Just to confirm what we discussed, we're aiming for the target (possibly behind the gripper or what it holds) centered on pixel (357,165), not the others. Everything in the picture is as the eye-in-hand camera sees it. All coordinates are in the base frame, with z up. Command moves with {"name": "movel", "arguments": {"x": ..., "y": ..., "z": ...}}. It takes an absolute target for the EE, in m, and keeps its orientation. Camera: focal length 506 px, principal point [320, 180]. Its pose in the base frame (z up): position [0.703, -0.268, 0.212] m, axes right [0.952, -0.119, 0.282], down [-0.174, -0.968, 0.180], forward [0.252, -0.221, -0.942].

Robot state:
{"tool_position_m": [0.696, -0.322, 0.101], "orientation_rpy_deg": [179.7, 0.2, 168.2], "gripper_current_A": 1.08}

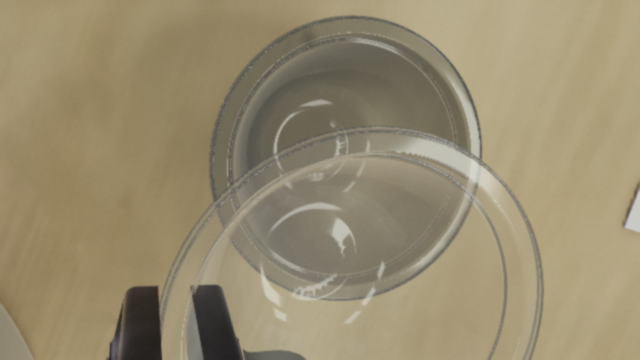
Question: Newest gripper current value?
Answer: 1.08 A
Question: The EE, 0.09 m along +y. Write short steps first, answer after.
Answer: Now at [0.696, -0.322, 0.101]
Move by [0.000, 0.090, 0.000]
x: 0.696 + 0.000 = 0.696
y: -0.322 + 0.090 = -0.232
z: 0.101 + 0.000 = 0.101
So: {"name": "movel", "arguments": {"x": 0.696, "y": -0.232, "z": 0.101}}
